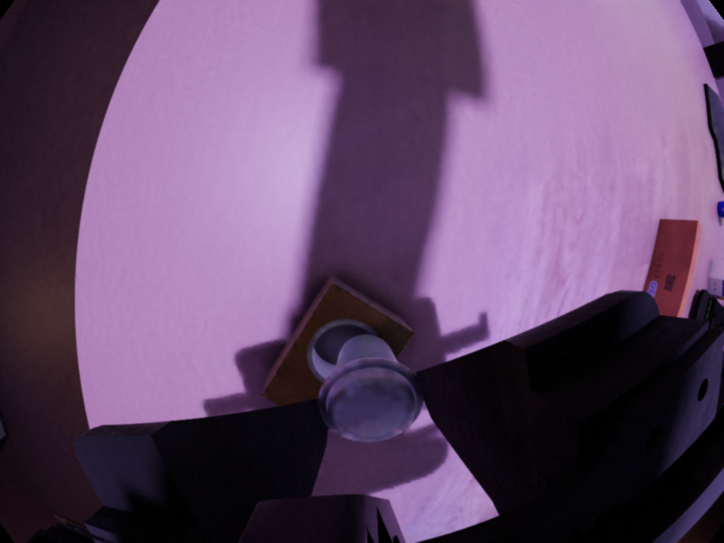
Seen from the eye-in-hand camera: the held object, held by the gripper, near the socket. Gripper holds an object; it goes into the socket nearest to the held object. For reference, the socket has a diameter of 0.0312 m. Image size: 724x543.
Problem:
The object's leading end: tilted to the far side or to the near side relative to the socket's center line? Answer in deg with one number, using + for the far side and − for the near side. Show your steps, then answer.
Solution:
If it were straight, the object would be seen about 25° from end-on
It's seen about 29° from end-on
Its rear end leans 29 - 25 = 4° to the far side, so its leading end points to the near side
Final answer: -4
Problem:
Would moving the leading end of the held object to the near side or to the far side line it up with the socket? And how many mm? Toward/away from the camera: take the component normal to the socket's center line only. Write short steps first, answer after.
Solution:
Leading end at x=365, y=357, socket at x=345, y=355
Gap along the axis ≈ 1.5 mm
Pushed straight in, it lands at x=364, y=355
Its miss has a component of 5.4 px to the far side
Scale that way ≈ 1.93 px/mm
Offset = 5.4 / 1.93 = 2.8 mm
Final answer: 2.8 mm to the near side
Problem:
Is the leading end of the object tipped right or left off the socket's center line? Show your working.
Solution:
Leading end at x=365, y=357
30 mm back along its center line: x=370, y=394
If it were straight, that would be at x=377, y=388
The difference has a component of 8.2 px left
At about 2.66 px/mm, that's 8.2 / 2.66 = 3.1 mm
Its rear end leans asin(3.1 / 30) = 6° that way, so its leading end points right
Final answer: right
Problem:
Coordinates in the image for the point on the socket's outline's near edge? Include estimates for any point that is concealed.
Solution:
x=336, y=325
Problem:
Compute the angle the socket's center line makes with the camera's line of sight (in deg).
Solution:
24
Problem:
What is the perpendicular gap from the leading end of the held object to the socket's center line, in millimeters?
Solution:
9.1
